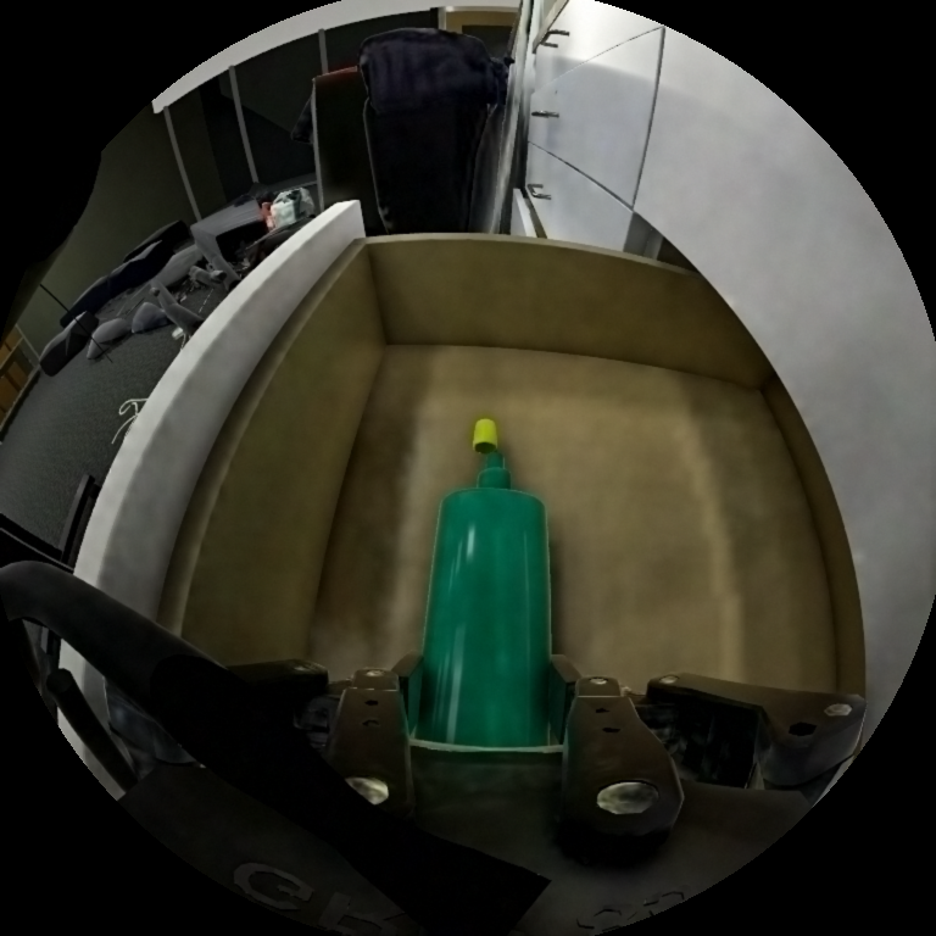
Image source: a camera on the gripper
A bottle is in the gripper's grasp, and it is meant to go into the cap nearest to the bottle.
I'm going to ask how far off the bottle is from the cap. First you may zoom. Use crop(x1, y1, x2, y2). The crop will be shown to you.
crop(450, 400, 580, 530)
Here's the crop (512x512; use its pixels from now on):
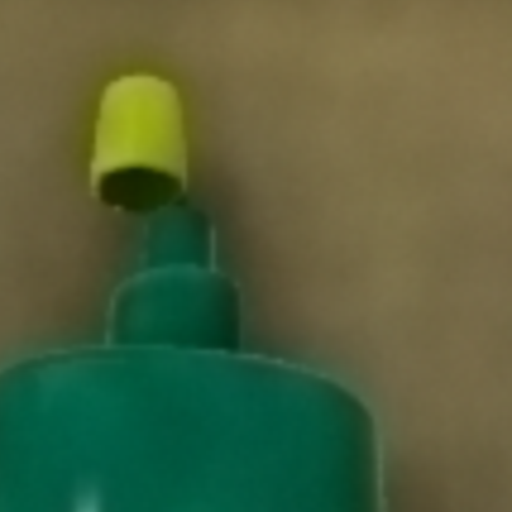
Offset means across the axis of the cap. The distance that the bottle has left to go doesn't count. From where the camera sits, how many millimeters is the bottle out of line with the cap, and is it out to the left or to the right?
5 mm, to the right
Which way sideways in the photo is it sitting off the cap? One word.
right
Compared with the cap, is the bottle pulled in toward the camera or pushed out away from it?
Pushed out
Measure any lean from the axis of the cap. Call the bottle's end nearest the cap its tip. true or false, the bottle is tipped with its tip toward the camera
false
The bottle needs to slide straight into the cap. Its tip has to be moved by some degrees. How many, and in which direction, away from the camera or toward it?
7 degrees, toward the camera.
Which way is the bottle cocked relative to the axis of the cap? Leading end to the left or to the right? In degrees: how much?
1° right
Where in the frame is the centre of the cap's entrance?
[138, 189]
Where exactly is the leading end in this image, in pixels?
[178, 227]
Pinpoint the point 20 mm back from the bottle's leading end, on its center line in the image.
[175, 363]
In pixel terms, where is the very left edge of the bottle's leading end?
[143, 227]
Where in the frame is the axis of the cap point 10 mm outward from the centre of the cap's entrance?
[137, 259]
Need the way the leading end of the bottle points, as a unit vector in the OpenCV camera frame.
[0.06, -0.80, 0.60]
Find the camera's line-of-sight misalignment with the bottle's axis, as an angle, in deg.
51
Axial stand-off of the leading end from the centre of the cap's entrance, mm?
3 mm
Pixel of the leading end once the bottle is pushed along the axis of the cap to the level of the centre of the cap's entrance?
[178, 206]
